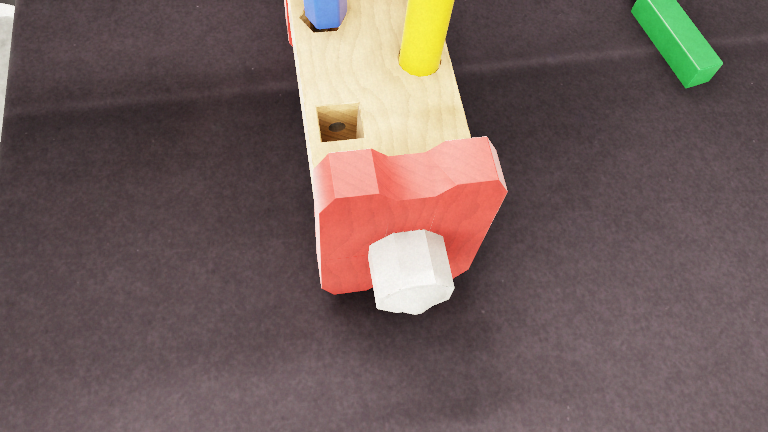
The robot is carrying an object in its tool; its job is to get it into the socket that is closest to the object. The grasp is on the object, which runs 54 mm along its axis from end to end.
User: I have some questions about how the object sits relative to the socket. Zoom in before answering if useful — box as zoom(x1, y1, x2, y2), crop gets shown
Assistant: zoom(260, 0, 360, 100)
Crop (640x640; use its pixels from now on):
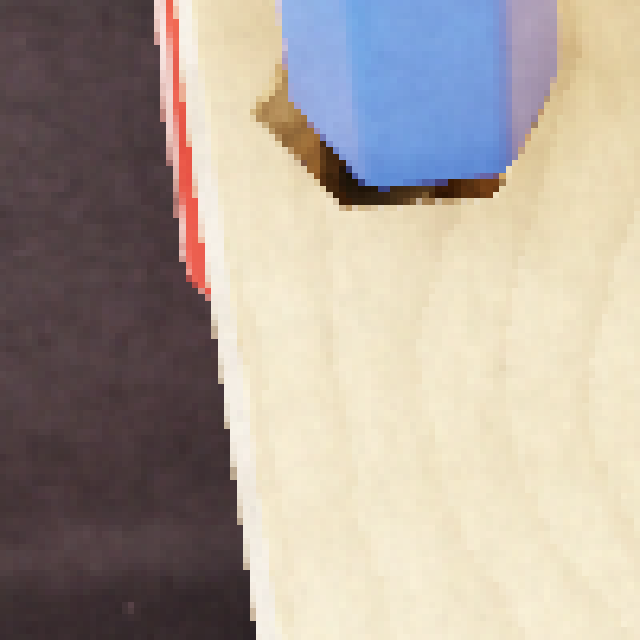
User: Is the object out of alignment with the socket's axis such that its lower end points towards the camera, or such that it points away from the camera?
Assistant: Away
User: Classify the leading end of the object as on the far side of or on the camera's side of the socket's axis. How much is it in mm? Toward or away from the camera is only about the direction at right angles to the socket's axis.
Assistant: 0 mm
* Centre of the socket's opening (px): (399, 103)
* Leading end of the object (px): (424, 80)
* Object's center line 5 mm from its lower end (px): (420, 33)
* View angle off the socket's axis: 43 degrees
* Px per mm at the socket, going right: 16.4
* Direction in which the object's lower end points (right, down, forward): [-0.04, 0.26, 0.96]
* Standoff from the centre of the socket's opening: 2 mm
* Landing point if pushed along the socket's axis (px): (424, 106)
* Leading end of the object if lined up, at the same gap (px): (399, 77)
